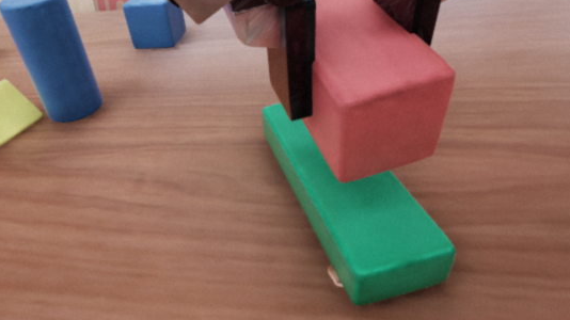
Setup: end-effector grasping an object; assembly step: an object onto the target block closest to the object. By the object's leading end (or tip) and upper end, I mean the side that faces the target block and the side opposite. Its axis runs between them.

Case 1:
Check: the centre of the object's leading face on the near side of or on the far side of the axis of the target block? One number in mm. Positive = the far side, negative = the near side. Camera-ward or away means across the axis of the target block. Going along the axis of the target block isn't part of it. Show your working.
Leading end at (342, 107), target block at (336, 160)
Gap along the axis ≈ 17.6 mm
Pushed straight on, it lands at (340, 150)
Its miss has a component of 9.8 px to the far side
Scale that way ≈ 1.78 px/mm
Offset = 9.8 / 1.78 = 5.5 mm
Answer: +5.5
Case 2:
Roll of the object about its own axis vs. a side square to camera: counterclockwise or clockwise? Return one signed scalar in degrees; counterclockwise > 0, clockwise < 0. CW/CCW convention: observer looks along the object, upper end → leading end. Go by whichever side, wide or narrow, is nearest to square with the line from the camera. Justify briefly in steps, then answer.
Across its leading end, its midline runs from (300, 119) to (383, 95)
Square to the camera, that would run from (297, 107) to (388, 108)
So it's rolled about 26° counterclockwise
Answer: +26
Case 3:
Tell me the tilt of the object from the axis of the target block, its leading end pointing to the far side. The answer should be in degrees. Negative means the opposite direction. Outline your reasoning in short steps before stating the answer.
If it were straight, the object would be seen about 58° from end-on
It's seen about 49° from end-on
Its upper end leans 58 - 49 = 9° to the near side, so its leading end points to the far side
Answer: +9
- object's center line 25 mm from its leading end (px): (344, 40)
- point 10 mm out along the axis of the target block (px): (337, 136)
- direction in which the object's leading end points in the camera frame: [0.15, 0.69, 0.71]
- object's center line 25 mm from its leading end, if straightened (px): (344, 34)
